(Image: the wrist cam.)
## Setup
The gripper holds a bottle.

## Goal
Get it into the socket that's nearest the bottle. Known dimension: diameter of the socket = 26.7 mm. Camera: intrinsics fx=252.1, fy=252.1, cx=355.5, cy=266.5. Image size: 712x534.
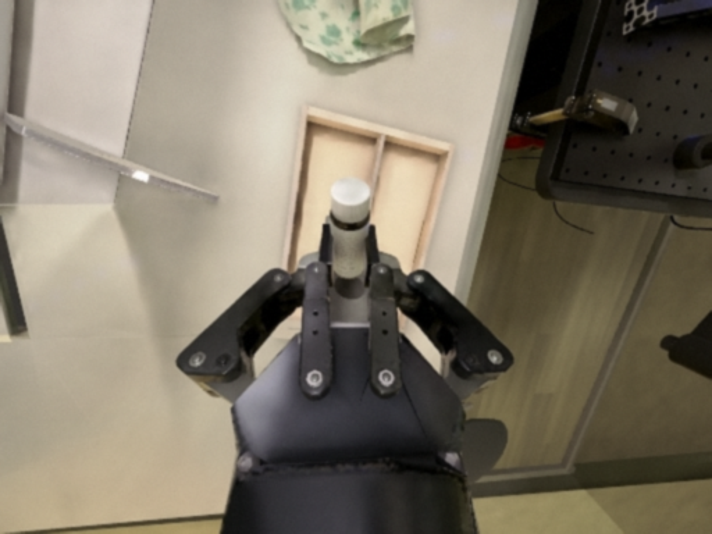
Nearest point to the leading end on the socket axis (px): (355, 269)
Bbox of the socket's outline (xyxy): [334, 274, 365, 299]
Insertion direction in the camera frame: [-0.24, 0.67, 0.70]
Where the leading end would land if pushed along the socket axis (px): (343, 283)
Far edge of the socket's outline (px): (353, 275)
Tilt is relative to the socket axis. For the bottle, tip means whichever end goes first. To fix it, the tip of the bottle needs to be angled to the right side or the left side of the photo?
It needs to be angled to the left side.
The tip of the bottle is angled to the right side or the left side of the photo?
It is angled to the right side.
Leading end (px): (348, 266)
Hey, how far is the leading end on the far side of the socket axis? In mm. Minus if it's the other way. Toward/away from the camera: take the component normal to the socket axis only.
0.5
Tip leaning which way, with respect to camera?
Away from the camera.
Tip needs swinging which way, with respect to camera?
Toward the camera.
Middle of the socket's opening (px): (349, 286)
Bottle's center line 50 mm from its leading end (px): (349, 225)
